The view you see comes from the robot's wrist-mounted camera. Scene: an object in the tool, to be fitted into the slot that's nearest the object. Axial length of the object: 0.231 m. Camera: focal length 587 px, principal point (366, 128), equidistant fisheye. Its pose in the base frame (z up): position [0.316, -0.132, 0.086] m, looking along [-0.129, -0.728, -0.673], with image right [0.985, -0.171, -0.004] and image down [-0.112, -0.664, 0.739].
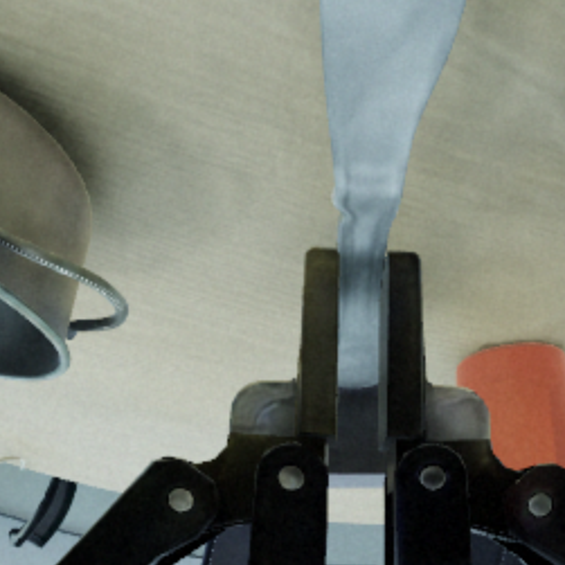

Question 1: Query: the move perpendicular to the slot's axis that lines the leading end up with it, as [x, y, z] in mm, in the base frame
[5.0, -1.3, 0.7]
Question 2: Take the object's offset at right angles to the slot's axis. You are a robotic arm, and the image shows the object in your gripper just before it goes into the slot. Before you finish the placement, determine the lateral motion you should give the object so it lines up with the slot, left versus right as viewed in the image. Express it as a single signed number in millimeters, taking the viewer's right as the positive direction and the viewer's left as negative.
+5 mm
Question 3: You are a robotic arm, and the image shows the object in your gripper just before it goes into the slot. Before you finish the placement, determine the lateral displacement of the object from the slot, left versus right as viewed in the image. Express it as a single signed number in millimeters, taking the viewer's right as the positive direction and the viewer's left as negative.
-5 mm
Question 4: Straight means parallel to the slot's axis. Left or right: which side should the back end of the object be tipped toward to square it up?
Right
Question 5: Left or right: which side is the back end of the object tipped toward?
Left
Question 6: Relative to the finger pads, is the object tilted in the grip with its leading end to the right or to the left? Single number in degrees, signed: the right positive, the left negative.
1
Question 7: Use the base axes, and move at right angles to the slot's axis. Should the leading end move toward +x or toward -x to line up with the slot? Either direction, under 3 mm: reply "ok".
+x
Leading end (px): (352, 385)
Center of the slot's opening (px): (367, 389)
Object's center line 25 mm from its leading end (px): (354, 360)
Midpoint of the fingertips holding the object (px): (362, 266)
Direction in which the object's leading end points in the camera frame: [-0.05, 0.67, 0.74]
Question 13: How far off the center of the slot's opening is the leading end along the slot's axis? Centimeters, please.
Can't tell exactly from this far: probably 0 to 0.7 cm. A closer look would settle it.
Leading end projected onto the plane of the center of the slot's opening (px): (351, 387)
